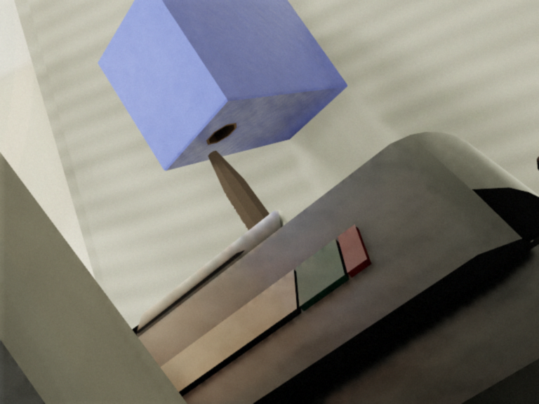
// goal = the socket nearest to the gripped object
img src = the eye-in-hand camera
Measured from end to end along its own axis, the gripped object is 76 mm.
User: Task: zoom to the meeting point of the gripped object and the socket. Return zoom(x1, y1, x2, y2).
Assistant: zoom(140, 110, 290, 260)
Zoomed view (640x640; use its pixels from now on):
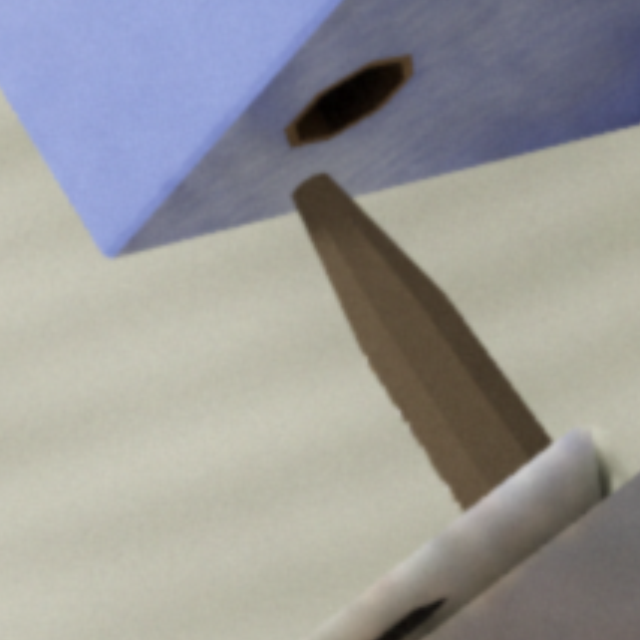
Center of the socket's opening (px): (350, 101)
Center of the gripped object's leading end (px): (307, 183)
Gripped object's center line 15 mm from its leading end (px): (430, 364)
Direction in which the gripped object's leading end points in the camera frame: [-0.55, -0.80, 0.24]
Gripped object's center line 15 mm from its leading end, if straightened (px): (428, 372)
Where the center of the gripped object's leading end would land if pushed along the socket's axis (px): (284, 146)
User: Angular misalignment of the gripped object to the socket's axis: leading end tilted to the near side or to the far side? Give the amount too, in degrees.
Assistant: Far side, 5.4°
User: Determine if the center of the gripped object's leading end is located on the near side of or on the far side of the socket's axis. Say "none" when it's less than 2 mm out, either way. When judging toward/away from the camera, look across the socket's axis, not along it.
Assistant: none
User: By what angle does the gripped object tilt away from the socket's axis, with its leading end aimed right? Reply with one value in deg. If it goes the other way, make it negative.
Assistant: -1.5
